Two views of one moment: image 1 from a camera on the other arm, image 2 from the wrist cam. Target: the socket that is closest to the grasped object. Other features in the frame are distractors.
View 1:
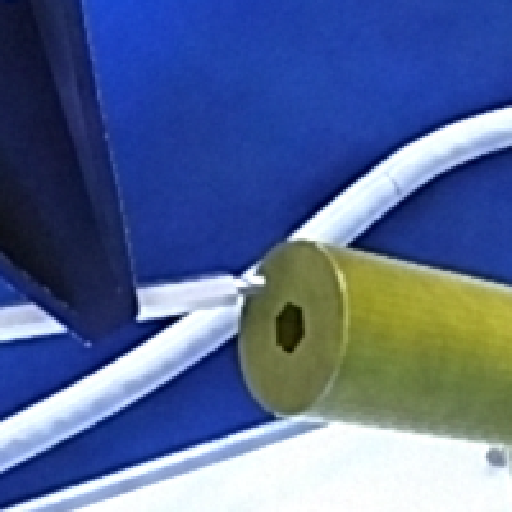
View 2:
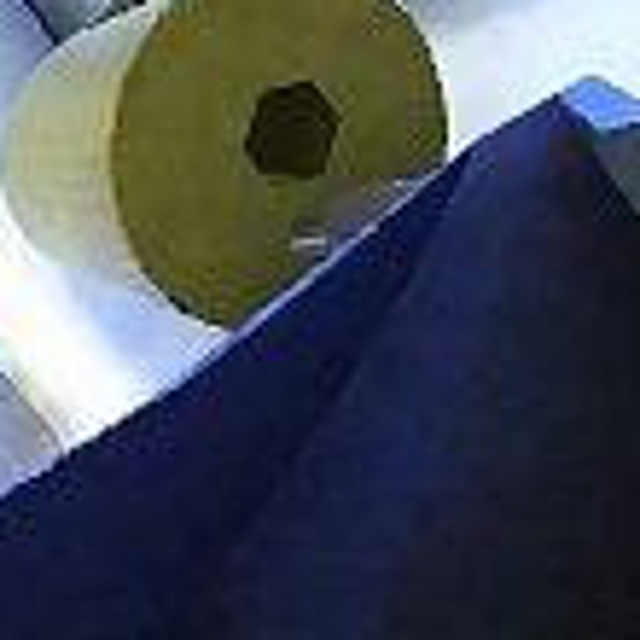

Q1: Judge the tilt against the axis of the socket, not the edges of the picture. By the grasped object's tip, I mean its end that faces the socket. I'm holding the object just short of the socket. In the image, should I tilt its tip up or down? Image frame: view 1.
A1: Down

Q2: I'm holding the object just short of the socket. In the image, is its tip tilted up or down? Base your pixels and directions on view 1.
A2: Up

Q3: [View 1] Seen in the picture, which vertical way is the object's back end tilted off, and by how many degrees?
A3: Down, 20°

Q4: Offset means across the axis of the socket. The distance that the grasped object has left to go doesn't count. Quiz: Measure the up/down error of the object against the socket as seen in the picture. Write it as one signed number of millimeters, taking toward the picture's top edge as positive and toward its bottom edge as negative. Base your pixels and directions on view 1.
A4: +6.1 mm

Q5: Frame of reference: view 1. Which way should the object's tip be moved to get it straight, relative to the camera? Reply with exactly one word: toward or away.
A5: away

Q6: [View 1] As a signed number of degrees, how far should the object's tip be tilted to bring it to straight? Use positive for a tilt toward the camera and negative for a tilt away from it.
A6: -13°

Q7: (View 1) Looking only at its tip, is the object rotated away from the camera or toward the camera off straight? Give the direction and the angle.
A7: Toward the camera, 13°

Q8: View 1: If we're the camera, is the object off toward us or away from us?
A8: away from us
